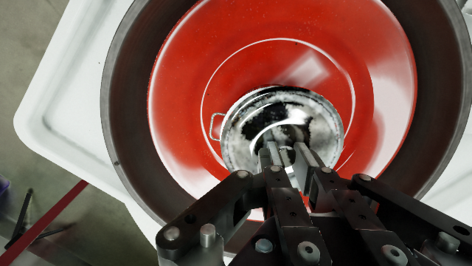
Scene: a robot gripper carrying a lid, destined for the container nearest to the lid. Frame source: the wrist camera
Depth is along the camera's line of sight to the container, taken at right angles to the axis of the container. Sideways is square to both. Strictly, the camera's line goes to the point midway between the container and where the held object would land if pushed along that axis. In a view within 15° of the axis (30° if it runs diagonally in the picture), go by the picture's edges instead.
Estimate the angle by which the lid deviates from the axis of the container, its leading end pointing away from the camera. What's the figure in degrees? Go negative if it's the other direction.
0.1
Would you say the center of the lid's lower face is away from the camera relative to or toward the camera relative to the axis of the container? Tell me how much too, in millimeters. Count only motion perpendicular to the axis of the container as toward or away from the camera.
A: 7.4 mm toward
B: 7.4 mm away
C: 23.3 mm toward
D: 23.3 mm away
A
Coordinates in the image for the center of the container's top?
(273, 139)
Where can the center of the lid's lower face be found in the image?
(281, 146)
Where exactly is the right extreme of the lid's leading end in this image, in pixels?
(343, 127)
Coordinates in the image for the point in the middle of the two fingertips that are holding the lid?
(283, 153)
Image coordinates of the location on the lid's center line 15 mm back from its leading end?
(284, 155)
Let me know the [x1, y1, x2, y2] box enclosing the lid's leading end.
[220, 85, 343, 193]
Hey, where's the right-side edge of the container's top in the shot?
(327, 122)
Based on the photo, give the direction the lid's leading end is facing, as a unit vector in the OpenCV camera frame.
[0.02, -0.42, 0.91]
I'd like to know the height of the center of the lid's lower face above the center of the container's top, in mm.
28.8 mm
